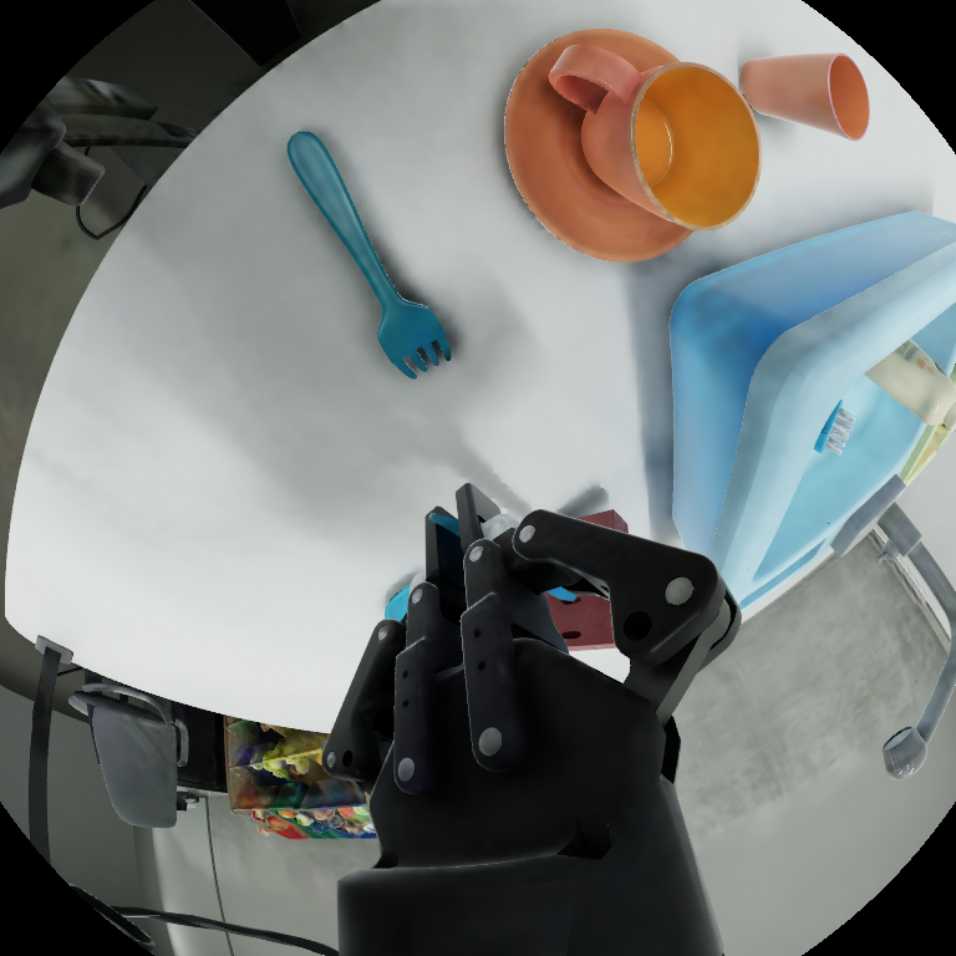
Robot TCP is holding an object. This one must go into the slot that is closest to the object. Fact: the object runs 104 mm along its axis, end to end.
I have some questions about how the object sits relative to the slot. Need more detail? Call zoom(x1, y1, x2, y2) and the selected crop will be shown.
zoom(520, 520, 650, 650)
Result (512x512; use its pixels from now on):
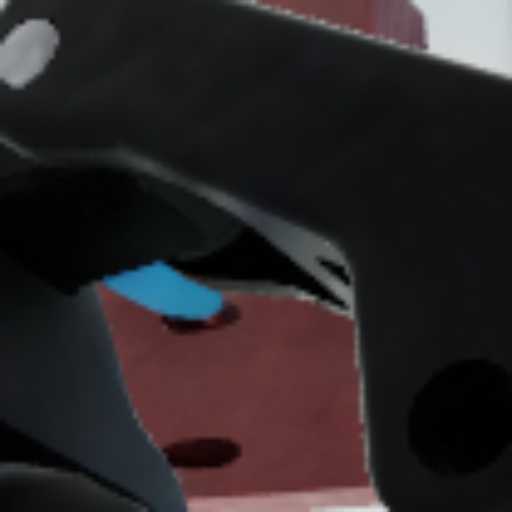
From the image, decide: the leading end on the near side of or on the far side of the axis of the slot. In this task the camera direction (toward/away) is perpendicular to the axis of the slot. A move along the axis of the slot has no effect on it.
near side
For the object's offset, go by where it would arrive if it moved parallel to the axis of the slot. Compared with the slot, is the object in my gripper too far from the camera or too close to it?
It's too close to the camera.
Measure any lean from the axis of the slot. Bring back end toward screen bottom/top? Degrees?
Toward screen bottom, 5°
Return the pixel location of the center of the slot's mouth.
(200, 316)
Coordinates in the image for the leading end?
(205, 311)
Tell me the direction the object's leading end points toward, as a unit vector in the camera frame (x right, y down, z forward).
[0.63, 0.51, 0.59]
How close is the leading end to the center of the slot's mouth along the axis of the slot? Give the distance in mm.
9.8 mm
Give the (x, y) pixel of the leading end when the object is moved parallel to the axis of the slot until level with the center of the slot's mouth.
(235, 323)
